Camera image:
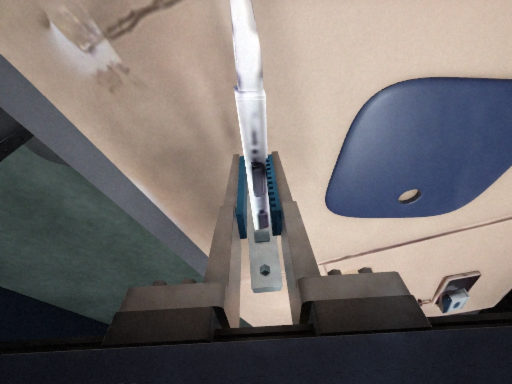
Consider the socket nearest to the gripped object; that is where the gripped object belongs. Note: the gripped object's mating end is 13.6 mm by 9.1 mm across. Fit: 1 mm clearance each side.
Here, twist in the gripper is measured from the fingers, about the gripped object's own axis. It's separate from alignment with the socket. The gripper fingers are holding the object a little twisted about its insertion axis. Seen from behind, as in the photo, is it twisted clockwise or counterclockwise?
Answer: Counterclockwise
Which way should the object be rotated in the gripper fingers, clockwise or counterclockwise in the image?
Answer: Clockwise
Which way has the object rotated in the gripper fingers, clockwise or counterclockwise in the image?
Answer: Counterclockwise
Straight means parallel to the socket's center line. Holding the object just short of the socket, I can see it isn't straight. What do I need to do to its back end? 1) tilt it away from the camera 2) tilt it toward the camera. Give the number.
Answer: 2
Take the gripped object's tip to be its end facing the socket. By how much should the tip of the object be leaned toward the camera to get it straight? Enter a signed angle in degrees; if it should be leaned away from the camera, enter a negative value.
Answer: -7°
